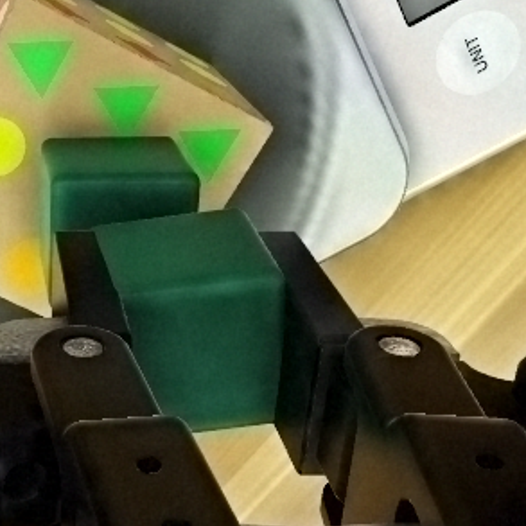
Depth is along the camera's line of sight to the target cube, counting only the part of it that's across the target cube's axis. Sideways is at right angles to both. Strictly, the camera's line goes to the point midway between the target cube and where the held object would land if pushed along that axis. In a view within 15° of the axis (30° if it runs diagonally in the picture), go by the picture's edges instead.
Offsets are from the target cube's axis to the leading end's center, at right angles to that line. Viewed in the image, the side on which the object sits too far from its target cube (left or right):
Right
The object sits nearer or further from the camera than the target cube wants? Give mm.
Further, 5 mm.
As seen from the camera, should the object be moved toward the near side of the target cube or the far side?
near
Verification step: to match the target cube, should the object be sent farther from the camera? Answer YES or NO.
NO
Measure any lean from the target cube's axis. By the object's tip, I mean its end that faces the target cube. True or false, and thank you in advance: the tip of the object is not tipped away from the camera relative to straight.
True
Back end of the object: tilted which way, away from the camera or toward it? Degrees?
Away from the camera, 2°
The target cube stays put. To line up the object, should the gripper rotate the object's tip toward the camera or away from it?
Rotate the tip 2° away from the camera.
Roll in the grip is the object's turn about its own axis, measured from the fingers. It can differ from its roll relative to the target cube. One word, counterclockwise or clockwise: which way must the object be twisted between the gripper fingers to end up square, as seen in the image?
clockwise
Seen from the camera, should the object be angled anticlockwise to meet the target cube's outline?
No
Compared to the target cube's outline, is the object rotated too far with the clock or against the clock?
against
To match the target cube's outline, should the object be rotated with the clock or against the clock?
with
